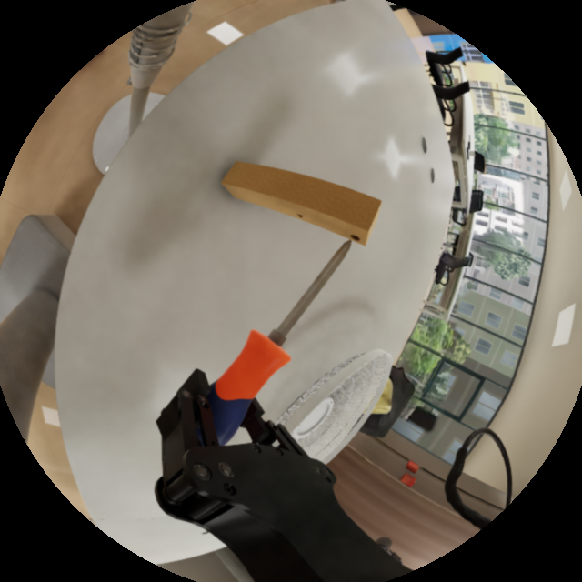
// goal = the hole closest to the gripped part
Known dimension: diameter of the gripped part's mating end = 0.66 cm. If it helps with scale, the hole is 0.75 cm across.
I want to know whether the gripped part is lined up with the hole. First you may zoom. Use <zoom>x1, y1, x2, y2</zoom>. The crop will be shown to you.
<zoom>290, 190, 390, 290</zoom>
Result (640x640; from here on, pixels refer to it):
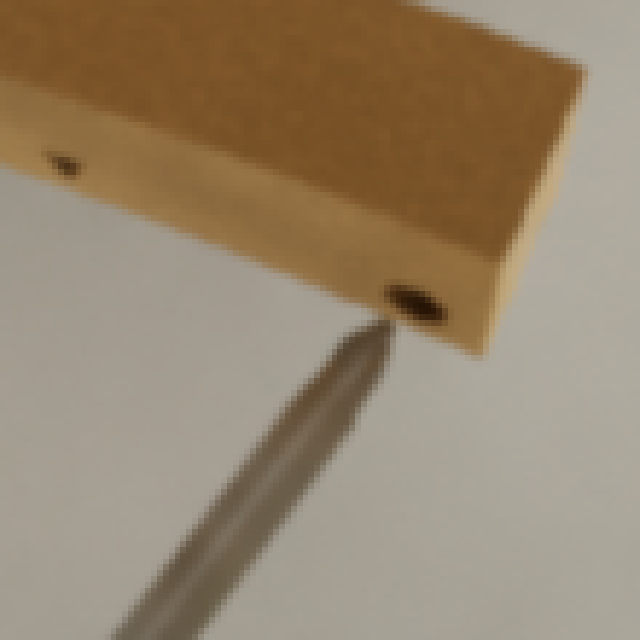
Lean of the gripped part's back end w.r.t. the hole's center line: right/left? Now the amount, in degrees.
9° left
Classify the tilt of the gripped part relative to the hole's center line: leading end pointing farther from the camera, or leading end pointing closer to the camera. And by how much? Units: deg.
11° farther
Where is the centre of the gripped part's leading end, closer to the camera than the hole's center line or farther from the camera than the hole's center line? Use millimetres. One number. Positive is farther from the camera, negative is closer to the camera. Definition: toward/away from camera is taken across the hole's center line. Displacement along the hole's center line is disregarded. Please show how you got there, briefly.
Leading end at [388, 323], hole at [415, 304]
Gap along the axis ≈ 4.1 mm
Pushed straight in, it lands at [404, 291]
Its miss has a component of 6.8 px closer to the camera
Scale that way ≈ 3.47 px/mm
Offset = 6.8 / 3.47 = 2.0 mm
So: -2.0
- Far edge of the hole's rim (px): [409, 315]
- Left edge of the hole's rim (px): [384, 288]
